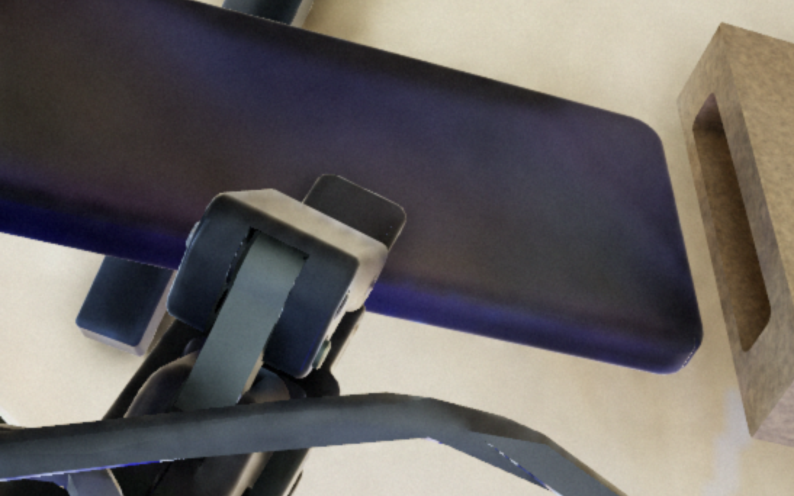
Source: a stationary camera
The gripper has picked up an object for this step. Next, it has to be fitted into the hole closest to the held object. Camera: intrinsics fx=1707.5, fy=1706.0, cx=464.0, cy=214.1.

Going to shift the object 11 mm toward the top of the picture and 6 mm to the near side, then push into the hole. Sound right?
Yes. It's already straight, so go ahead.
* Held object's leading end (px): [676, 243]
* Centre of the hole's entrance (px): [728, 212]
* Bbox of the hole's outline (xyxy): [694, 95, 768, 349]
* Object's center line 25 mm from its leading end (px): [585, 221]
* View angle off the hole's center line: 66°
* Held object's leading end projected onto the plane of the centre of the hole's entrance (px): [707, 251]
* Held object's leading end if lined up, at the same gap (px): [696, 203]
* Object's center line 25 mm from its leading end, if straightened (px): [585, 220]
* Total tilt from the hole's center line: 1°
